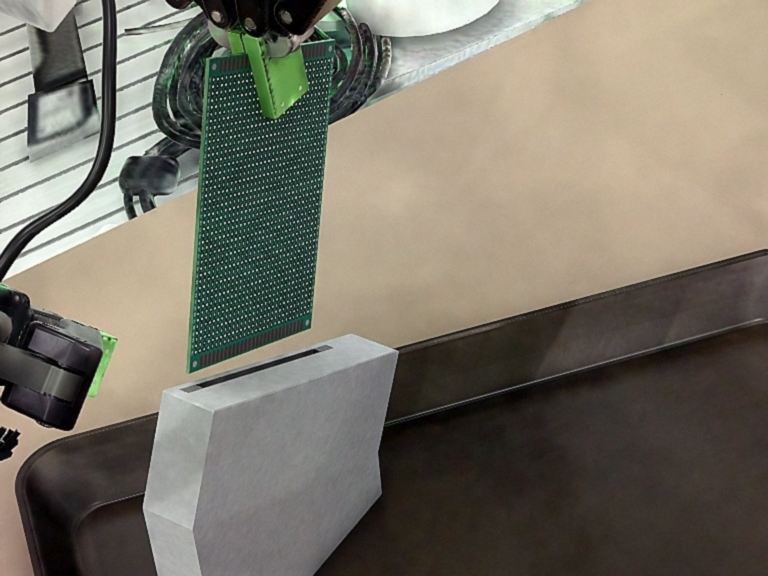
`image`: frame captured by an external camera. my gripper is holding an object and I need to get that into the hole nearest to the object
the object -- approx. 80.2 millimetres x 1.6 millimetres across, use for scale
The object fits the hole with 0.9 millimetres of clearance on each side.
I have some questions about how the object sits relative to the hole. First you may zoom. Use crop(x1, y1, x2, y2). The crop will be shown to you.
crop(0, 70, 380, 450)
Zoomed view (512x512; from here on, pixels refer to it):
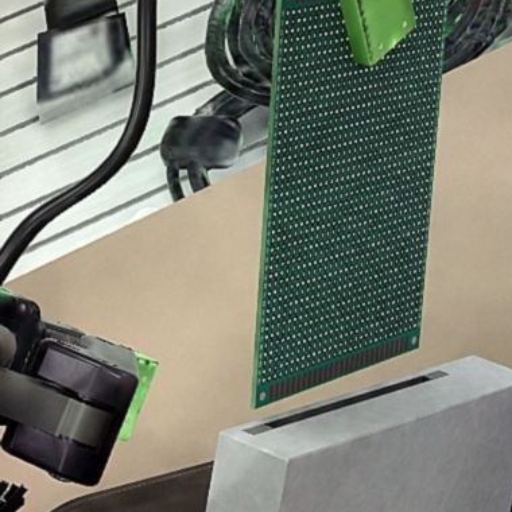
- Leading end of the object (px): [338, 377]
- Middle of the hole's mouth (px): [352, 400]
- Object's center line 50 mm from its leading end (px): [350, 212]
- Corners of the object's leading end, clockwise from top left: [250, 408], [414, 347], [419, 348], [254, 409]
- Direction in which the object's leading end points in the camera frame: [-0.09, 0.95, 0.29]
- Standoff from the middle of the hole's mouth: 5 mm
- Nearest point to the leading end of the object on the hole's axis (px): [355, 384]
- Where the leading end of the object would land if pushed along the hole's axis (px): [335, 393]
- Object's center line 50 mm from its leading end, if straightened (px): [368, 214]
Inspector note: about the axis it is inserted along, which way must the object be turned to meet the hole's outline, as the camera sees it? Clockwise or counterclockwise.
counterclockwise
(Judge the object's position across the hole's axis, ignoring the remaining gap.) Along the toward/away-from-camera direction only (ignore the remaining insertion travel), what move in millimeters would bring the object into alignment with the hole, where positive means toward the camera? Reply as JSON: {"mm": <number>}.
{"mm": 4}
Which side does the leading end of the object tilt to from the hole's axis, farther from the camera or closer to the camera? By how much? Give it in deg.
Farther, 1°
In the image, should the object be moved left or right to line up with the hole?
Right
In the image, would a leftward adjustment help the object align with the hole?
No
